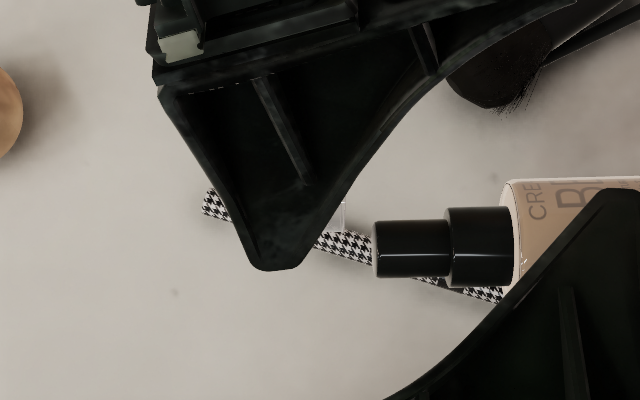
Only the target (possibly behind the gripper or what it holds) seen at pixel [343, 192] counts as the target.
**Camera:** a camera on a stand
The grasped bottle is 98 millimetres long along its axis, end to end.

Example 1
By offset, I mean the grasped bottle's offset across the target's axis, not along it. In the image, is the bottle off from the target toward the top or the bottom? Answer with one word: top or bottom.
bottom
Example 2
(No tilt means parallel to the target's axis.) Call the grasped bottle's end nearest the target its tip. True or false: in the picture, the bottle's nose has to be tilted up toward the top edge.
True
